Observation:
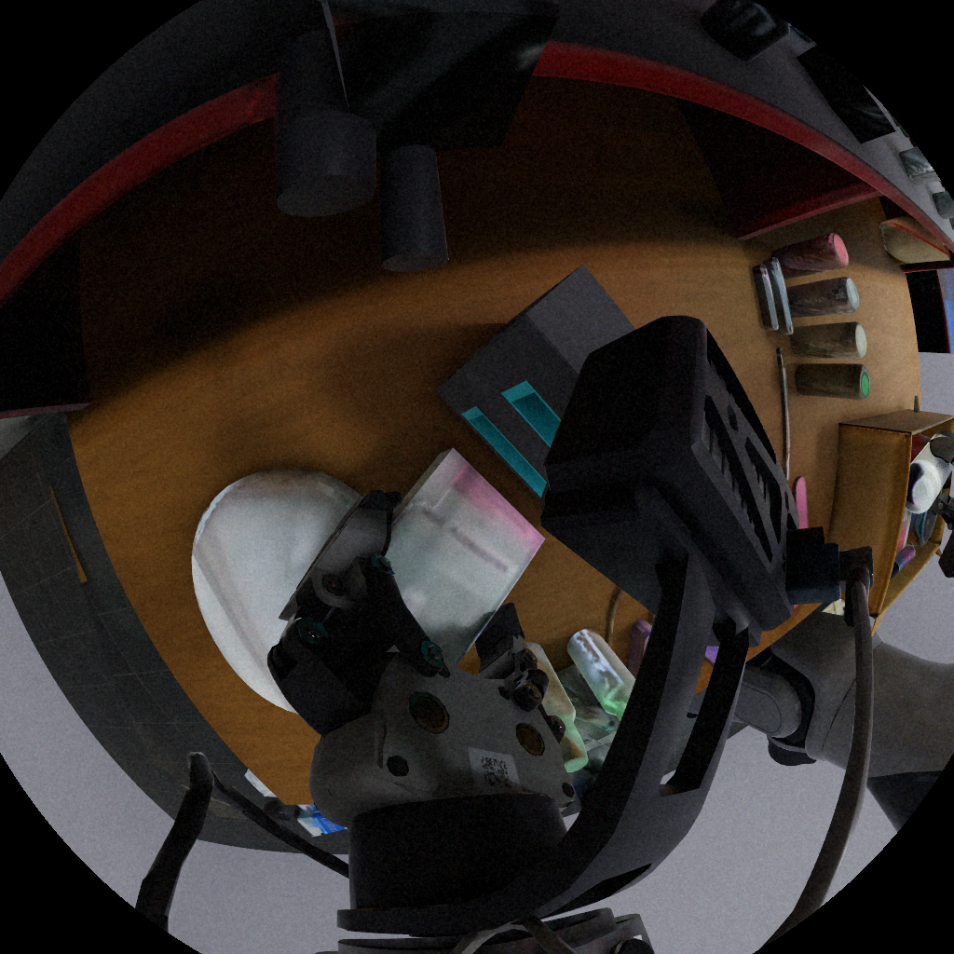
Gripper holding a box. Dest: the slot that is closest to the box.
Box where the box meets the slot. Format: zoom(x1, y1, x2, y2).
zoom(340, 330, 660, 650)
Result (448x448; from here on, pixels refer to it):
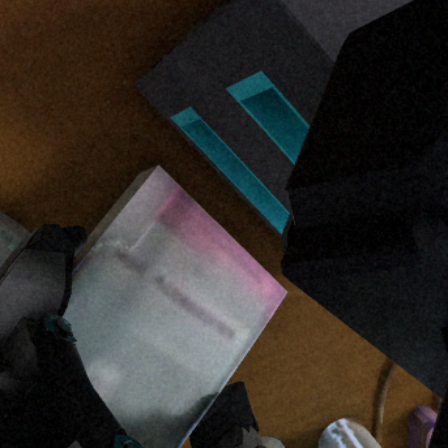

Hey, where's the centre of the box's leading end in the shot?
(215, 233)

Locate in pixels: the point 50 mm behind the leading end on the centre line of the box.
(134, 337)

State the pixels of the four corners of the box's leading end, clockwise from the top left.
(140, 172), (158, 164), (287, 291), (261, 289)

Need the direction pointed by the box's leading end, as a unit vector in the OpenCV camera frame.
[0.59, -0.73, 0.35]

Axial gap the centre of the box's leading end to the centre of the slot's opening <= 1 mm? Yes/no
No

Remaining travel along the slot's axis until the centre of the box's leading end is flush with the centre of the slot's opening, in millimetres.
22.7 mm

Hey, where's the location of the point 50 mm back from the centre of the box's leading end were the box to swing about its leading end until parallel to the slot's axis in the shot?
(128, 333)

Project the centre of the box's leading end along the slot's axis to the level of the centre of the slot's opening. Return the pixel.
(251, 190)

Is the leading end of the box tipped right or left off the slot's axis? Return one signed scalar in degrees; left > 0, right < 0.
3

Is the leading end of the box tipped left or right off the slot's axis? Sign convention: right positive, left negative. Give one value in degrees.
-3

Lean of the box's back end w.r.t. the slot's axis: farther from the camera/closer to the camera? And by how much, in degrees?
Closer, 5°

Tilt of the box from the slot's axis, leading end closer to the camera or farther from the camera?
Farther
